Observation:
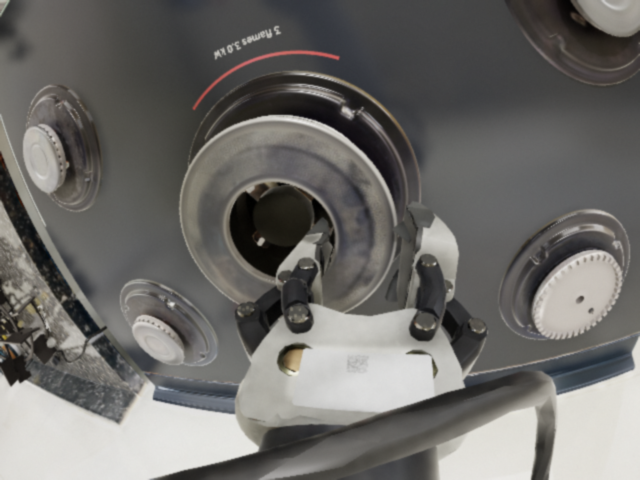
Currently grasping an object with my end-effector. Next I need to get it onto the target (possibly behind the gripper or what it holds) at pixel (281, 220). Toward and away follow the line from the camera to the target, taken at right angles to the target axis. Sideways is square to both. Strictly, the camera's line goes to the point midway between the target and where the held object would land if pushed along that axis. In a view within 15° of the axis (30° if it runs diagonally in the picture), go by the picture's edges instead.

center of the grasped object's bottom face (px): (280, 233)
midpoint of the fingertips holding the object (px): (364, 233)
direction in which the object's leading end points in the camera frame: [0.16, -0.47, 0.87]
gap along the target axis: 20 mm
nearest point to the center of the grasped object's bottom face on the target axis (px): (271, 236)
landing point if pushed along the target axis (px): (289, 217)
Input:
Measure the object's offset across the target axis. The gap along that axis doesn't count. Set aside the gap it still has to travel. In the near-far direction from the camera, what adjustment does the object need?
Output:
Move it farther from the camera.
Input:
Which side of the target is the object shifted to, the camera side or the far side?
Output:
The camera side, 5 mm.
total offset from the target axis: 6 mm
